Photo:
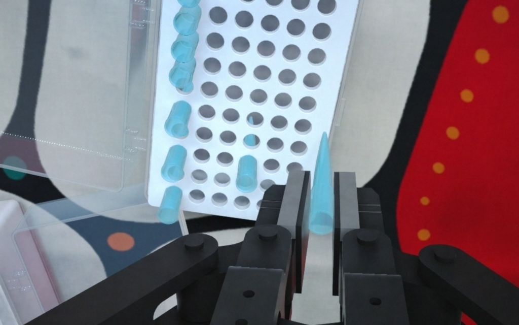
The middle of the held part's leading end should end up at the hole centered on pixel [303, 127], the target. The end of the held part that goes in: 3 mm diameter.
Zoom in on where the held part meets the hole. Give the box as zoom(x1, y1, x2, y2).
zoom(260, 90, 370, 200)
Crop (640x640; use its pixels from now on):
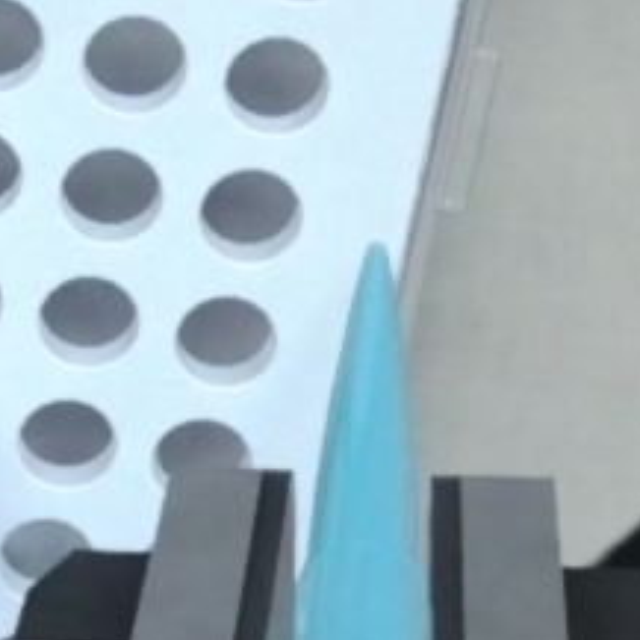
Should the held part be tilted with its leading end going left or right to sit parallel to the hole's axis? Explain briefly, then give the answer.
Leading end at (377, 250)
50 mm back along its center line: (362, 585)
If it were straight, that would be at (441, 586)
The difference has a component of 77.6 px left
At about 16.78 px/mm, that's 77.6 / 16.78 = 4.6 mm
Its tail end leans asin(4.6 / 50) = 5° that way, so its leading end points right
Final answer: left
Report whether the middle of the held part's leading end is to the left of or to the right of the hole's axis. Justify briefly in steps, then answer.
Leading end at (377, 250), hole at (250, 218)
Gap along the axis ≈ 7.3 mm
Pushed straight in, it lands at (369, 211)
Its miss has a component of 118.9 px right
Scale that way ≈ 13.43 px/mm
Offset = 118.9 / 13.43 = 8.9 mm
Final answer: right
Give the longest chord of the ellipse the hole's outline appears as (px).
101 px
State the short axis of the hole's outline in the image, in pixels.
92 px
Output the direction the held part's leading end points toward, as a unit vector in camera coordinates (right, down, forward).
[0.12, -0.45, 0.89]
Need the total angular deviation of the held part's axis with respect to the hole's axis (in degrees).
5°
